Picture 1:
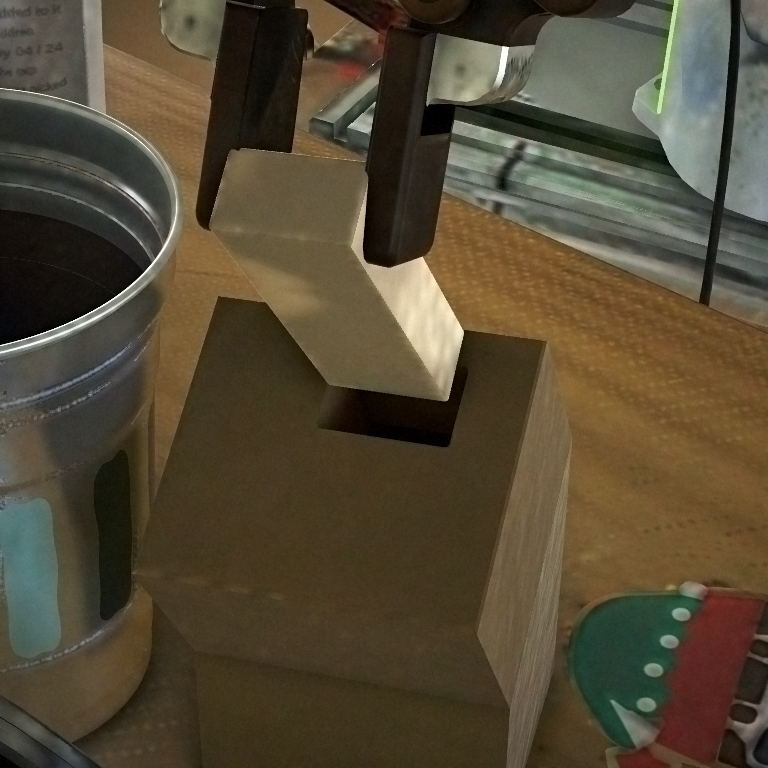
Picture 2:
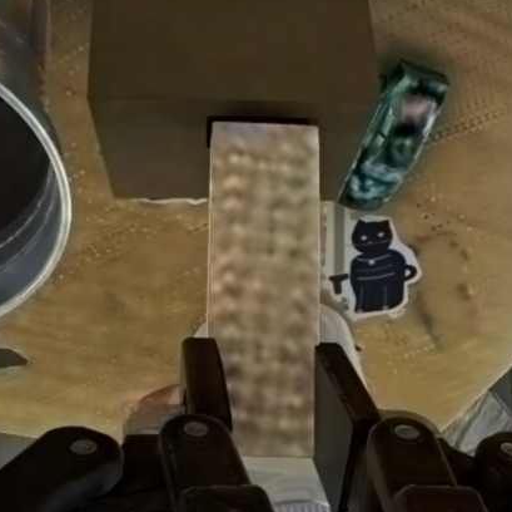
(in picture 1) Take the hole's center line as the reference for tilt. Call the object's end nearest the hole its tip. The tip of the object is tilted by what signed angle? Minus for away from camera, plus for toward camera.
-5°
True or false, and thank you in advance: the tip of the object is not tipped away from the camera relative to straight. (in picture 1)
False
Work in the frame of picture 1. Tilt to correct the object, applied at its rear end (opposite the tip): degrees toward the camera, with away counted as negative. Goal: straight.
-5°
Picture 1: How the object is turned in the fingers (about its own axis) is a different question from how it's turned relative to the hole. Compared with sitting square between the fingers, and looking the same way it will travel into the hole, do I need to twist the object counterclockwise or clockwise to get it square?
clockwise
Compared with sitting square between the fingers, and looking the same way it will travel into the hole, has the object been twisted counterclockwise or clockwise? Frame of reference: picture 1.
counterclockwise
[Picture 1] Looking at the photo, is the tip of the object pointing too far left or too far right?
It's pointing too far right.
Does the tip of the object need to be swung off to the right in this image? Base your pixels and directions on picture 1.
No.
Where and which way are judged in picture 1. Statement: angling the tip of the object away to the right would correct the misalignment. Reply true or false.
false
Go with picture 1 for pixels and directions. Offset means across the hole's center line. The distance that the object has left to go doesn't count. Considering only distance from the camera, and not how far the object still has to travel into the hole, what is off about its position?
It is too far from the camera
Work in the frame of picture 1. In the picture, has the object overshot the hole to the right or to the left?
It has overshot to the right.
